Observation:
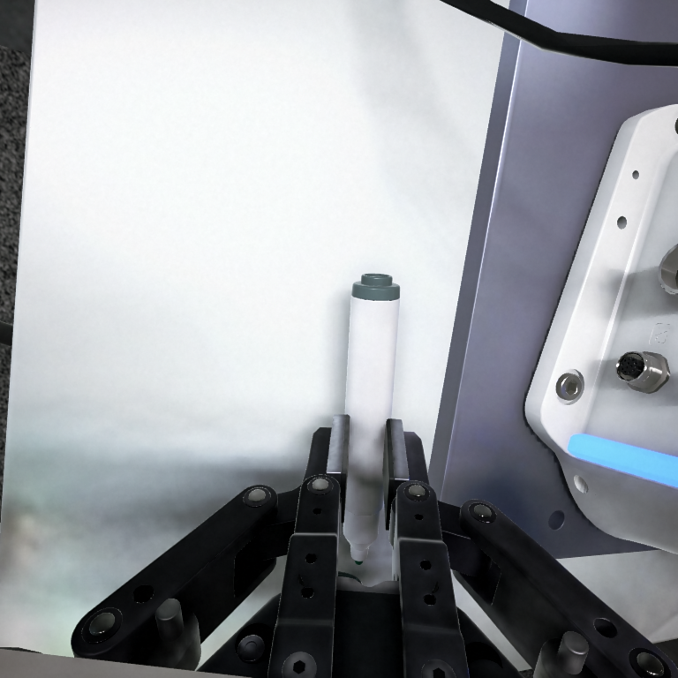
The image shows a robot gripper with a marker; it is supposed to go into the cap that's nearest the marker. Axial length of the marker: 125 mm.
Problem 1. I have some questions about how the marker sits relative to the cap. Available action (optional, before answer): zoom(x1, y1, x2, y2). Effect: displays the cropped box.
zoom(300, 490, 440, 630)
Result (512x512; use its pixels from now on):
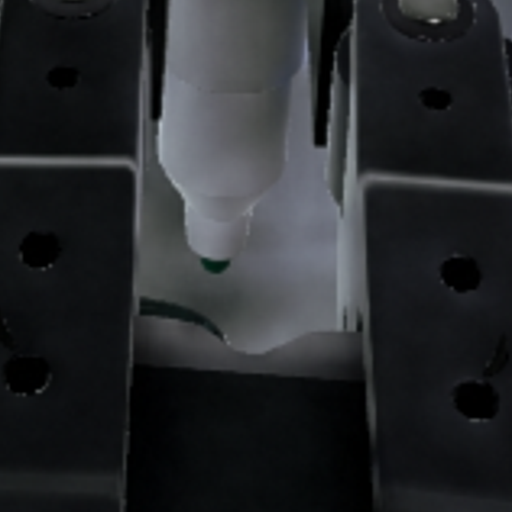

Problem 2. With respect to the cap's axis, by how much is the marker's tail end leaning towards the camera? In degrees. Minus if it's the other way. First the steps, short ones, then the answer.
Leading end at x=214, y=268
30 mm back along its center line: x=229, y=49
If it were straight, that would be at x=248, y=27
The difference has a component of 20.0 px towards the camera
At about 3.64 px/mm, that's 20.0 / 3.64 = 5.5 mm
Its tail end leans asin(5.5 / 30) = 11° that way, so its leading end points away from the camera
Answer: 11

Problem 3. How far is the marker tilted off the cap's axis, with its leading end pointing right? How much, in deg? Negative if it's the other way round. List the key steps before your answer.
Leading end at x=214, y=268
30 mm back along its center line: x=229, y=49
If it were straight, that would be at x=248, y=27
The difference has a component of 16.3 px left
At about 8.72 px/mm, that's 16.3 / 8.72 = 1.9 mm
Its tail end leans asin(1.9 / 30) = 4° that way, so its leading end points right
Answer: 4

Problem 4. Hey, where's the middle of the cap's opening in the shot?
x=159, y=339

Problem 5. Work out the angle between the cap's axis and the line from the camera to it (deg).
58°

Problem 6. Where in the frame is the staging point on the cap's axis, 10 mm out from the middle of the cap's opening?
x=170, y=261

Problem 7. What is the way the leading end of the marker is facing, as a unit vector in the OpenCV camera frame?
[-0.04, 0.96, 0.27]

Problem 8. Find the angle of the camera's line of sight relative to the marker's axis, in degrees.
49°

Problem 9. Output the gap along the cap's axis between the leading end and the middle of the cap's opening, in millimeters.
9.9 mm

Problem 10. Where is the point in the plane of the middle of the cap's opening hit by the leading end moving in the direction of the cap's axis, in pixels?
x=203, y=346

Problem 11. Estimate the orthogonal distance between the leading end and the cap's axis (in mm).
5.3 mm
